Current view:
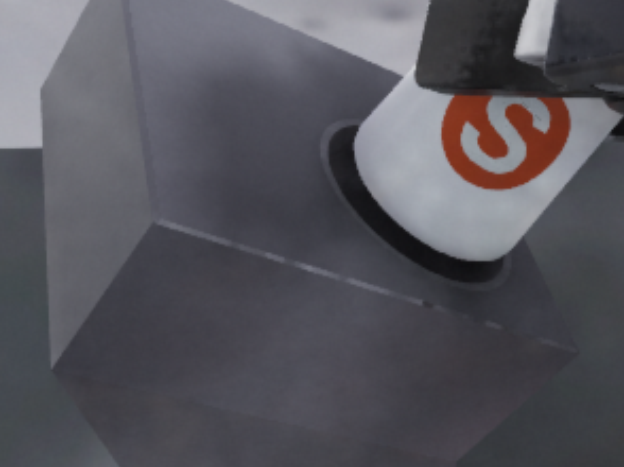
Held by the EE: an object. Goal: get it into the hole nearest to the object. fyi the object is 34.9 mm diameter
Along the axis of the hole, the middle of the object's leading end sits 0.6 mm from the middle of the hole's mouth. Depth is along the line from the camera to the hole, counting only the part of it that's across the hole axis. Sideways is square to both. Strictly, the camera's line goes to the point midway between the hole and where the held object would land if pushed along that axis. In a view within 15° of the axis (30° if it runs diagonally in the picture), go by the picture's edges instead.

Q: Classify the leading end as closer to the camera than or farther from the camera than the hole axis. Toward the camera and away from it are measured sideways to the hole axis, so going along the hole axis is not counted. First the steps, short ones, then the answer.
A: Leading end at (425, 198), hole at (417, 200)
Gap along the axis ≈ 0.6 mm
Pushed straight in, it lands at (423, 200)
Its miss has a component of 4.0 px farther from the camera
Scale that way ≈ 2.43 px/mm
Offset = 4.0 / 2.43 = 1.6 mm
Final answer: Farther
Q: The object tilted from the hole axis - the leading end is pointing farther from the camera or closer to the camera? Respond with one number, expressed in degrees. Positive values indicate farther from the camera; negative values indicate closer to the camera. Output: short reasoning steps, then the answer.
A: Leading end at (425, 198)
20 mm back along its center line: (494, 118)
If it were straight, that would be at (495, 119)
The difference has a component of 0.2 px farther from the camera
At about 2.07 px/mm, that's 0.2 / 2.07 = 0.1 mm
Its rear end leans asin(0.1 / 20) = 0° that way
Final answer: 0
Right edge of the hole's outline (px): (500, 271)
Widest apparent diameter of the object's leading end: 182 px
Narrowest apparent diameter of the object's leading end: 79 px
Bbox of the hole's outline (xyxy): [327, 125, 503, 283]
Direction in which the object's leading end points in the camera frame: [-0.50, 0.67, 0.55]
